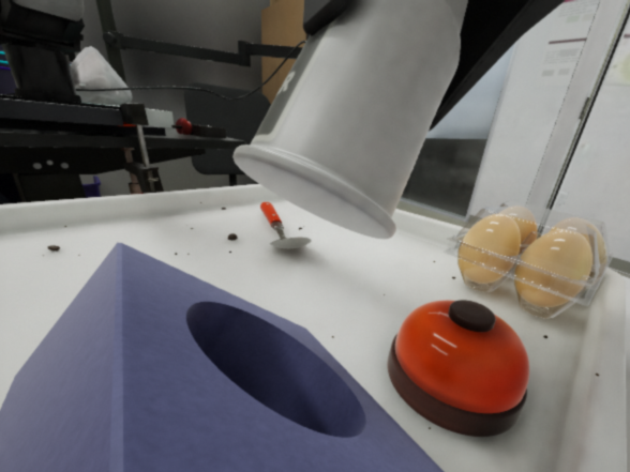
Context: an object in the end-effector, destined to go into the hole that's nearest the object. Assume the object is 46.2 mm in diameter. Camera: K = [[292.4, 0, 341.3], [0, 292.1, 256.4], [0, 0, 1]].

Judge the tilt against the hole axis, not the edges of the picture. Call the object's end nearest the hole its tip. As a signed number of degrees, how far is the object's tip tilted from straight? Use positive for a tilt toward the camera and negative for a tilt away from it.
-2°

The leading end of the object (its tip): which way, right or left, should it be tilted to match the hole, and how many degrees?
Left, 9°

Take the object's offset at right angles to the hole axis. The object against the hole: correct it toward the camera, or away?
toward the camera

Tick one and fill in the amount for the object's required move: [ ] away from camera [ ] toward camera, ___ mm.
Toward camera, 4.4 mm
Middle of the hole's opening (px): [282, 358]
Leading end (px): [313, 204]
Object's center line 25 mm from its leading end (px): [352, 122]
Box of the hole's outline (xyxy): [186, 301, 365, 436]
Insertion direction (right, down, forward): [-0.56, 0.82, -0.08]
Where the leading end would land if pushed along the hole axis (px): [232, 319]
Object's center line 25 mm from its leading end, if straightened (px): [364, 131]
